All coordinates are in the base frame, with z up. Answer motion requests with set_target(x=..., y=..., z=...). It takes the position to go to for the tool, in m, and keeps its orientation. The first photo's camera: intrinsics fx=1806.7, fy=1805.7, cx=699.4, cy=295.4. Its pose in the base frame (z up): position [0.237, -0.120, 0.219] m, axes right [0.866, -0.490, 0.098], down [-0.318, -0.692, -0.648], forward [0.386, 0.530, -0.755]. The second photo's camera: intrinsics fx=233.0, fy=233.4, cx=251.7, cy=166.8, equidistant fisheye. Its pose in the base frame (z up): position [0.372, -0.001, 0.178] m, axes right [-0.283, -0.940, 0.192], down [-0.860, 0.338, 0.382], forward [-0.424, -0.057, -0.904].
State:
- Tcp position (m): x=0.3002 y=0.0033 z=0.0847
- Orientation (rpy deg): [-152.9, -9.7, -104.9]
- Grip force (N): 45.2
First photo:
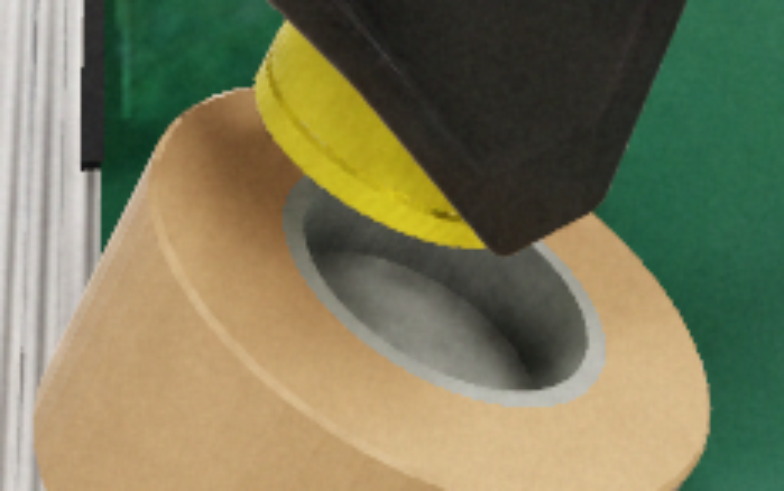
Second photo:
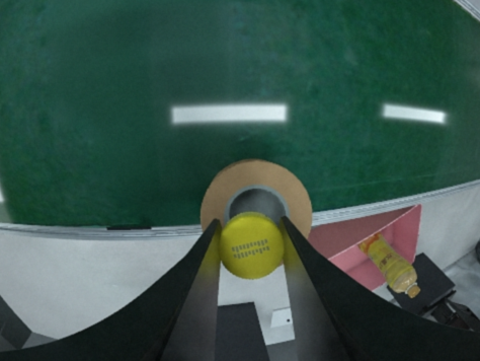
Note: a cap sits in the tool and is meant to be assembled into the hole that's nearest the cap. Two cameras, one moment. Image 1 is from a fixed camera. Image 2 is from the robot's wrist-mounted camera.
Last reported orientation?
[-152.9, -9.7, -104.9]
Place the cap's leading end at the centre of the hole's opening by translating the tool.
set_target(x=0.3027, y=-0.0040, z=0.0704)
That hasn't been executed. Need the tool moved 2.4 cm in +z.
set_target(x=0.3002, y=0.0033, z=0.1087)
